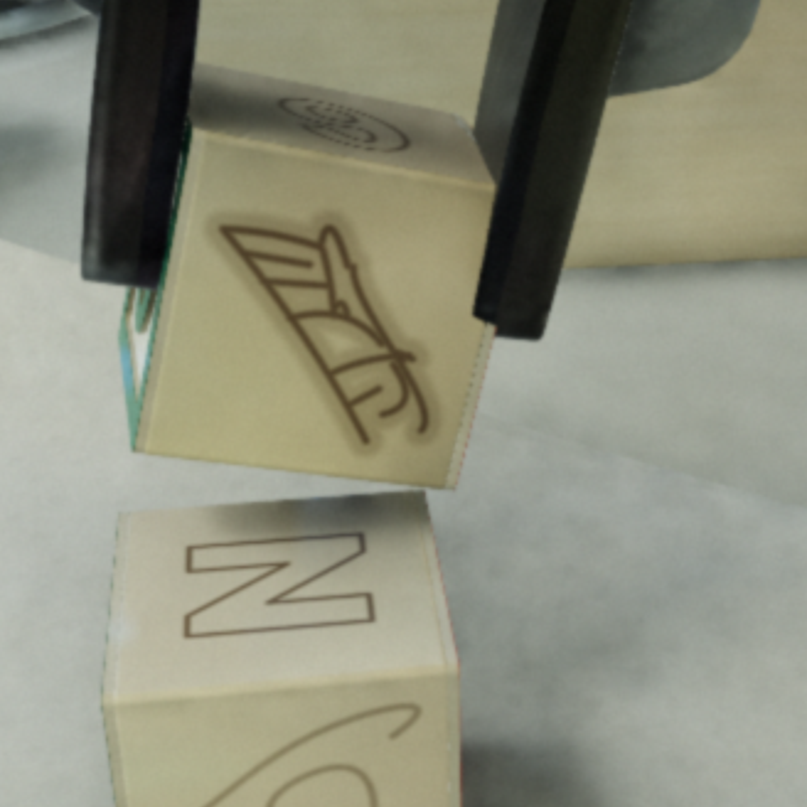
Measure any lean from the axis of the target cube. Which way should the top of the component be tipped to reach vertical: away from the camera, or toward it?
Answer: toward
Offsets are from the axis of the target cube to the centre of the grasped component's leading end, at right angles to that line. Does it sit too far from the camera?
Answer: Yes.
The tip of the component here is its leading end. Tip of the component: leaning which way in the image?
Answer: Left
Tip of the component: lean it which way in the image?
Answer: Right
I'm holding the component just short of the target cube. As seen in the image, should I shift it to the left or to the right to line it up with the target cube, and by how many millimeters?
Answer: To the left, 1.1 mm
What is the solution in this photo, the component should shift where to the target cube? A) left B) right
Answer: A
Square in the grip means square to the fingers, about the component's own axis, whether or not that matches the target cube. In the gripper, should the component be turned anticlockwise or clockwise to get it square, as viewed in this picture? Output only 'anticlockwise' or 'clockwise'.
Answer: clockwise
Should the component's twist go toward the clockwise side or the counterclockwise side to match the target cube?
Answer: clockwise
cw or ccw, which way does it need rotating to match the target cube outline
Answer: cw
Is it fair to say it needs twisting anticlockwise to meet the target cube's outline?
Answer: No
